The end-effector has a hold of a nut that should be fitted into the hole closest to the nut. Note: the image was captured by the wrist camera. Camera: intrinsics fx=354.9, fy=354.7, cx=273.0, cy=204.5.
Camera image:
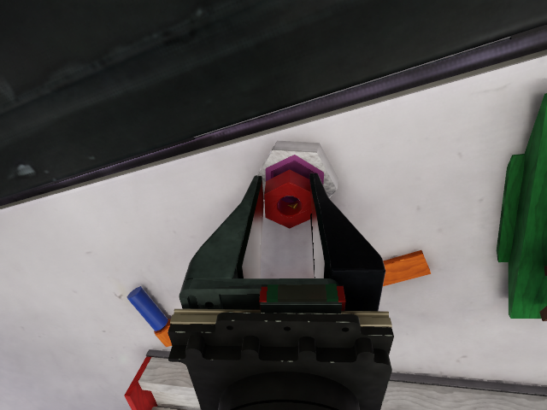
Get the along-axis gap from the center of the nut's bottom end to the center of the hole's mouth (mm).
5.5
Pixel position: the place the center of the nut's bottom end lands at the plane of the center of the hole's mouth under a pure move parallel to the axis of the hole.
(290, 188)
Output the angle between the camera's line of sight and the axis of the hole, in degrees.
28
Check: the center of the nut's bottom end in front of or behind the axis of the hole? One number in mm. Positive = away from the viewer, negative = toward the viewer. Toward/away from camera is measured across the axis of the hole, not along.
2.7
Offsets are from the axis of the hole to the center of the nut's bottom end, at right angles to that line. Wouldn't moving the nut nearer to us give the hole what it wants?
Yes
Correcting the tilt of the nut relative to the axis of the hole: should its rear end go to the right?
No
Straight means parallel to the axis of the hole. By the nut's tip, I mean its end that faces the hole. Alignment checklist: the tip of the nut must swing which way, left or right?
right
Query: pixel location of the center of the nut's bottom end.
(289, 192)
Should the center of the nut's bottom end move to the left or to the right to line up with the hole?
Right
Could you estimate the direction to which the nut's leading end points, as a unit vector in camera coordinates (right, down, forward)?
[0.04, -0.57, 0.82]
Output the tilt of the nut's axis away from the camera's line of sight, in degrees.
33
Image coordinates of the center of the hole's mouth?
(294, 185)
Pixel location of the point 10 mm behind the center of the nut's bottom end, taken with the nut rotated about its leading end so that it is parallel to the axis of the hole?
(286, 201)
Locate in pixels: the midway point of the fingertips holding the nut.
(289, 194)
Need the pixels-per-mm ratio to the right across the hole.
1.7
